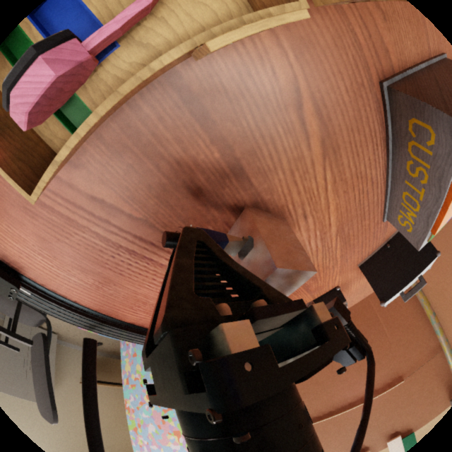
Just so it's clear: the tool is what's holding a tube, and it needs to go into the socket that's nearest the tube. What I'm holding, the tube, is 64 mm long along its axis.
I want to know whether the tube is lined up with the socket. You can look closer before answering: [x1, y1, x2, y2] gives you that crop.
[150, 180, 280, 310]
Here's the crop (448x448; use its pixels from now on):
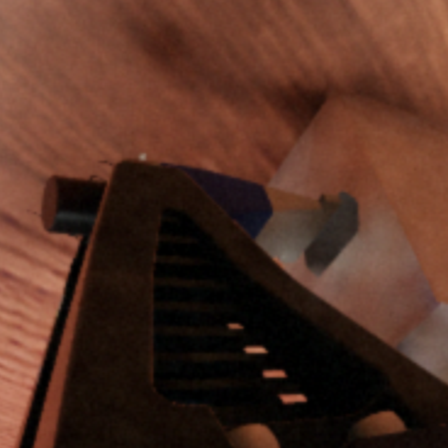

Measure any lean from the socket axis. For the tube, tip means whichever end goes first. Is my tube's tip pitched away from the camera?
Yes.

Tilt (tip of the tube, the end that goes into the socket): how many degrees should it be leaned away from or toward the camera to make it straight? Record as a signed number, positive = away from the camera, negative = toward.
-4°

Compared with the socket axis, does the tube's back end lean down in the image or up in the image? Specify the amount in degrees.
5° down

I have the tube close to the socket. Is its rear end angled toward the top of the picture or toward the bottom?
Bottom

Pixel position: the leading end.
(316,230)

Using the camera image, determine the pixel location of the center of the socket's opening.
(330,234)

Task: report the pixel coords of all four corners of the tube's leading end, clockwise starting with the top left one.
(339,194), (343,202), (295,263), (292,255)

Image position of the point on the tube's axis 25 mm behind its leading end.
(225,221)

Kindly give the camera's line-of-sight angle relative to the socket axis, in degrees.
54

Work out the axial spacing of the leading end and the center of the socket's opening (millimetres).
4

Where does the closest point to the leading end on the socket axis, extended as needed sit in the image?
(315,231)

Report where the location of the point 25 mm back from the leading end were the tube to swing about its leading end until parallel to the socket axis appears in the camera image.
(223,212)

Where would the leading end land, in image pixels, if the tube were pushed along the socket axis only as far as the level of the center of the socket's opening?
(331,233)
